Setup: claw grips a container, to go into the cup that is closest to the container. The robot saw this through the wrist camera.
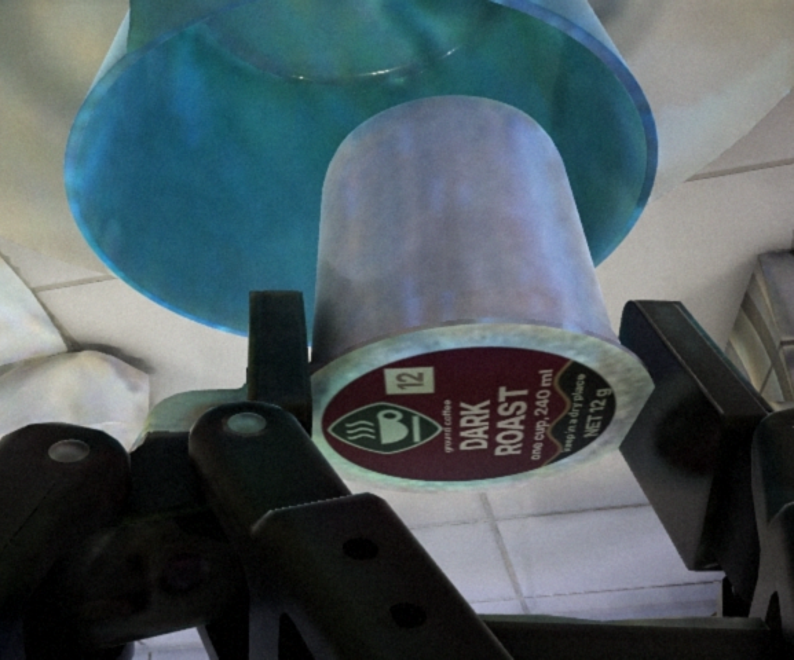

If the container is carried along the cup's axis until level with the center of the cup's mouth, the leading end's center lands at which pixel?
[439, 162]
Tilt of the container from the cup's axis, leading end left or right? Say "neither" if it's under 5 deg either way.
neither
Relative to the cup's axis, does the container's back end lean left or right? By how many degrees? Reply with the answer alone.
1 deg right
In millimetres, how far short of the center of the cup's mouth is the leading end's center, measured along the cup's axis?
1 mm
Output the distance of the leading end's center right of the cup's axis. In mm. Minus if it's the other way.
14
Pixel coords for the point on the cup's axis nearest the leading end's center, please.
[356, 206]
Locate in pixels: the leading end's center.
[439, 166]
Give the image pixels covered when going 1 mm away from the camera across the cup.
3.6
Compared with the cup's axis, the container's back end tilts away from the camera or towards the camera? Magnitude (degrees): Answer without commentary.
1 deg towards
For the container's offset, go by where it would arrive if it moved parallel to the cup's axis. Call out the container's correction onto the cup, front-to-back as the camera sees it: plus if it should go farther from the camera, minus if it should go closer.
+9 mm
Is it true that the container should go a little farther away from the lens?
Yes
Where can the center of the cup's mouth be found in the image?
[356, 203]
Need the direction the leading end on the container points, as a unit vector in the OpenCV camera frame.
[0.00, -0.85, 0.53]
